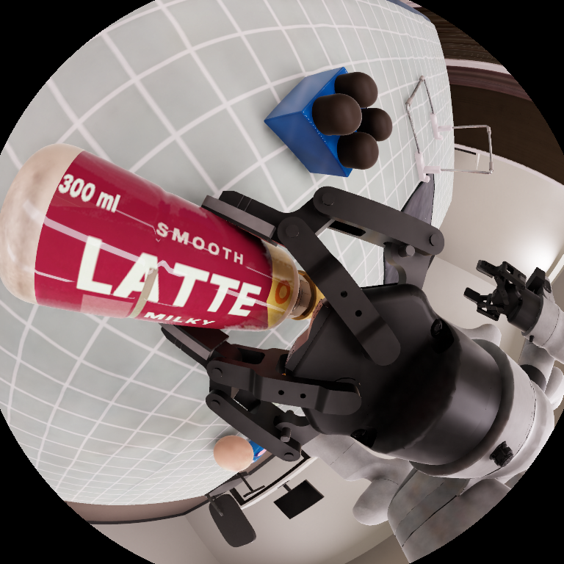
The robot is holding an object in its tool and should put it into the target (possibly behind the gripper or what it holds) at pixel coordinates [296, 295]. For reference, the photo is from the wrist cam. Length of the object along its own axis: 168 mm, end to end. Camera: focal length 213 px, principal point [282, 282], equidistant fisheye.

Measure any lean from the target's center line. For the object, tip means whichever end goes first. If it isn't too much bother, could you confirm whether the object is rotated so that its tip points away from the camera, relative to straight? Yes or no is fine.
Yes
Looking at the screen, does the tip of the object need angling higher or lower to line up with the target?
Higher
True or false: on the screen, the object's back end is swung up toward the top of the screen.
True
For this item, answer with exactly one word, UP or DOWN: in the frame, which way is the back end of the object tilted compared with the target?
UP
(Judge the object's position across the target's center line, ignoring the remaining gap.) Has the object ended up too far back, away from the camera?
No
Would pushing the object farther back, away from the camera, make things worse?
No
